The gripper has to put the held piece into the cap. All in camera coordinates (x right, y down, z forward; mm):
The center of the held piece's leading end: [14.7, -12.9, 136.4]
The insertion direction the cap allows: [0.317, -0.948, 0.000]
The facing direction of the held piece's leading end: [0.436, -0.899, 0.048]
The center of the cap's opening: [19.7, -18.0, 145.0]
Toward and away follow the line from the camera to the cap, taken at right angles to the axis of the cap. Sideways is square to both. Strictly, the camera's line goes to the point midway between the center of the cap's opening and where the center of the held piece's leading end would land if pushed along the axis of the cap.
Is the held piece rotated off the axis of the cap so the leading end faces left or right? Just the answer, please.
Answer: right

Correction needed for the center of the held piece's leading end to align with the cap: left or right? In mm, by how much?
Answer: right, 2.4 mm

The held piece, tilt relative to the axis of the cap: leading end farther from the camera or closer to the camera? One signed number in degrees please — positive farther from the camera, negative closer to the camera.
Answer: 3

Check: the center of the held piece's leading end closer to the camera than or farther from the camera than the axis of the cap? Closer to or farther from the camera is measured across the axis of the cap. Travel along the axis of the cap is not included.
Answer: closer
